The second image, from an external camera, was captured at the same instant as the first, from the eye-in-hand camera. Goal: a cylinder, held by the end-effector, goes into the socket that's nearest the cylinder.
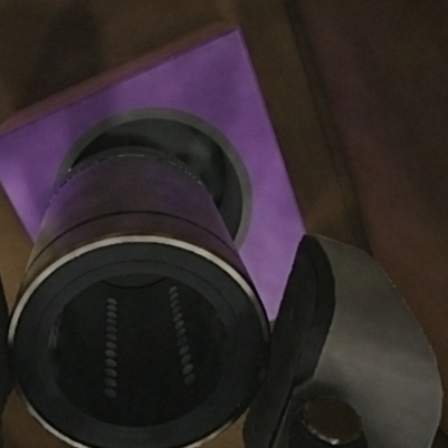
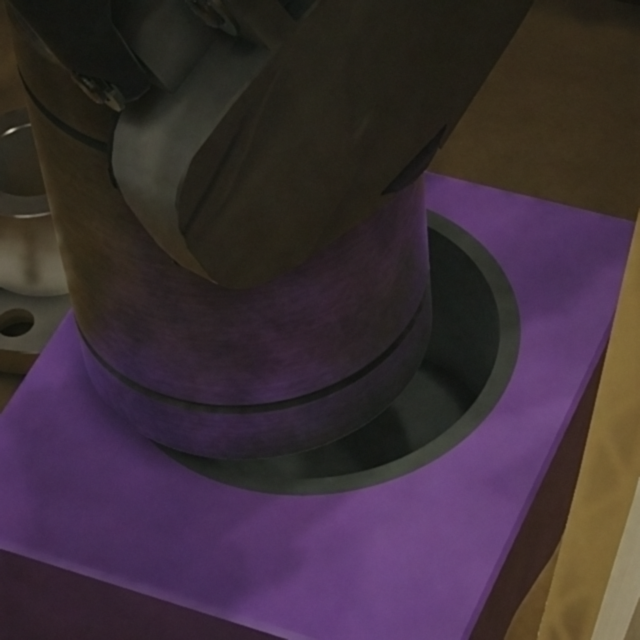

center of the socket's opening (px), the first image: (151, 210)
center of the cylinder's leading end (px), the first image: (131, 231)
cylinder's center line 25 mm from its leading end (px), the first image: (132, 265)
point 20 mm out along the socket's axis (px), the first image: (154, 234)
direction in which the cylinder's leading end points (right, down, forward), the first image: [-0.01, -0.44, 0.90]
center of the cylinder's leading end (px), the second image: (257, 324)
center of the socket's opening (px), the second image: (315, 334)
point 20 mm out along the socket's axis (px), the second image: (303, 239)
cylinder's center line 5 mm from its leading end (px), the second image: (253, 301)
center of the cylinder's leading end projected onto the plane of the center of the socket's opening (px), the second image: (258, 334)
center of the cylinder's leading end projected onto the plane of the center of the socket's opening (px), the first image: (131, 229)
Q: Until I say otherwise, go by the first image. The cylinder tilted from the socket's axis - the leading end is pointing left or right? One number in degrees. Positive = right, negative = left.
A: -0.8
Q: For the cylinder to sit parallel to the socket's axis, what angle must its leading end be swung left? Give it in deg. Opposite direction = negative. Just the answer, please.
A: -0.8
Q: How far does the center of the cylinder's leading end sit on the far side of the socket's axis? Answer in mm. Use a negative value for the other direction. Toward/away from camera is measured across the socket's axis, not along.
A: 5
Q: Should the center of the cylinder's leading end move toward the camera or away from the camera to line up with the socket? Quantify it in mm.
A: 5 mm toward
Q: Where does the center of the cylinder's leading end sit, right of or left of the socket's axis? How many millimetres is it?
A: 7 mm left
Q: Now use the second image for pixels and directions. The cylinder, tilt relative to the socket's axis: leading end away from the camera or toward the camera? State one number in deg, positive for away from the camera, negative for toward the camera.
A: 0.7
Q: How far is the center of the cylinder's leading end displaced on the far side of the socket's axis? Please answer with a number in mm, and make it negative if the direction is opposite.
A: 1
